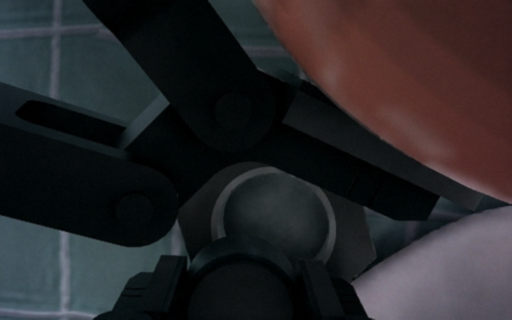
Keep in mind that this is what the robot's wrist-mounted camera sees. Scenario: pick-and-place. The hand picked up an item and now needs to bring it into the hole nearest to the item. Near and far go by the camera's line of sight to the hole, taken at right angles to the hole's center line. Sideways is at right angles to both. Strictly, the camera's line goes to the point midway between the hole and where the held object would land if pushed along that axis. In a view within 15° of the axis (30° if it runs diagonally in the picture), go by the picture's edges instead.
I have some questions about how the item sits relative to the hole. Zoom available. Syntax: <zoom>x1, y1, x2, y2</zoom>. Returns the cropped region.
<zoom>50, 50, 320, 320</zoom>
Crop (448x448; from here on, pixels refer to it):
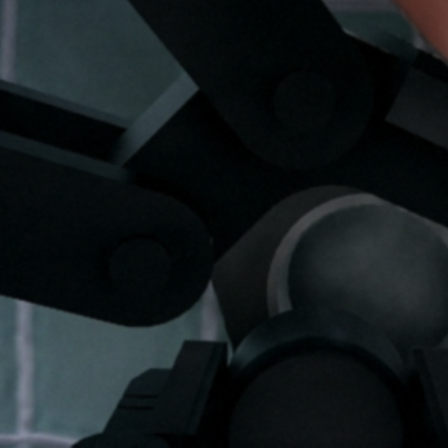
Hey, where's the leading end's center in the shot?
[316, 393]
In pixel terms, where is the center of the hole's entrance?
[369, 296]
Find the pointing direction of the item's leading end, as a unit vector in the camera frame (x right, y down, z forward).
[-0.03, -0.18, 0.98]
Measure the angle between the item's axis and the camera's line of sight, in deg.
23.1 deg
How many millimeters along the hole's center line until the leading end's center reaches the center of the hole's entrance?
Can't tell exactly from nearly end-on: about 0 to 16 mm. A look from the side would settle it.
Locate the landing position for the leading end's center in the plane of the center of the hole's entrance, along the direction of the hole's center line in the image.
[319, 385]
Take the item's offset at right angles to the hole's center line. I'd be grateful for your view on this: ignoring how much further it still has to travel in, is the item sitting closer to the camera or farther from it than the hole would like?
farther
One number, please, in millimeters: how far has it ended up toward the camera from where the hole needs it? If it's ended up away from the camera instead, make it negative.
-17.7 mm
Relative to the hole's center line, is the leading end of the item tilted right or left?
Left
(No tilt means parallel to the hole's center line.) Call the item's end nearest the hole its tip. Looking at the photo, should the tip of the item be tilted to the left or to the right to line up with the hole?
To the right.
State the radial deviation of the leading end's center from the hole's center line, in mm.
17.8 mm
